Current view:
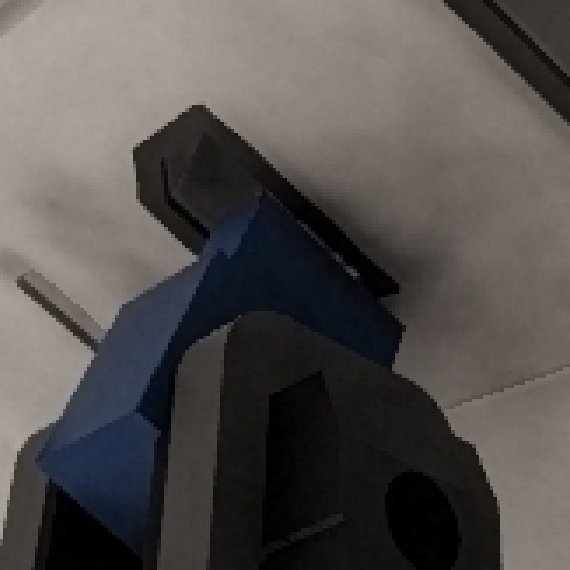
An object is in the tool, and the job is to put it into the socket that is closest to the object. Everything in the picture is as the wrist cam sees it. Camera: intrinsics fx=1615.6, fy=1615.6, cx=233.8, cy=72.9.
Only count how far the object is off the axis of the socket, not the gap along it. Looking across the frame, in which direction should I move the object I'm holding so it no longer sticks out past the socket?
To the left.
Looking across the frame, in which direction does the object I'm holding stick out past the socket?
To the right.
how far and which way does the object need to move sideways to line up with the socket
6 mm left
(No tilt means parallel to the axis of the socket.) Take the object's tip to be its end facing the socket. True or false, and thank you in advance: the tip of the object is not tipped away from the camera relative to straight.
False
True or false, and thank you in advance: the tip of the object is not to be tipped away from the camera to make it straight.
True
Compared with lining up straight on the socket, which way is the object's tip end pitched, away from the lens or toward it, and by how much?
Away from the lens, 7°
